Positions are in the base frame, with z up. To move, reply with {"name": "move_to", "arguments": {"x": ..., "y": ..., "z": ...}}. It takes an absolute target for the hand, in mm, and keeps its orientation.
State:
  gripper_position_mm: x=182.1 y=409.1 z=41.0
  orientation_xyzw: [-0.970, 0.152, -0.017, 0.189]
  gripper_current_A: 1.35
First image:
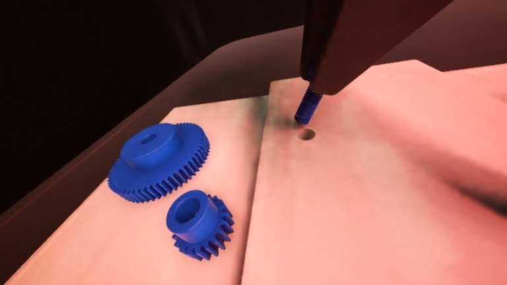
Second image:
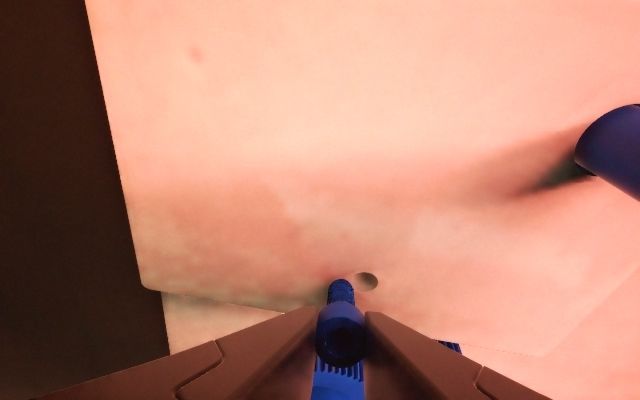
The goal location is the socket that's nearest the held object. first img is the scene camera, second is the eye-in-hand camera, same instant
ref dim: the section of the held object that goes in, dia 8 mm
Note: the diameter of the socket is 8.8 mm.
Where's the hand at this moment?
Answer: x=182.1 y=409.1 z=41.0
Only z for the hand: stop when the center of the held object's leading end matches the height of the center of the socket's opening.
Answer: {"name": "move_to", "arguments": {"x": 182.1, "y": 409.1, "z": 37.4}}
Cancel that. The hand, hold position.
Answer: {"name": "move_to", "arguments": {"x": 182.1, "y": 409.1, "z": 41.0}}
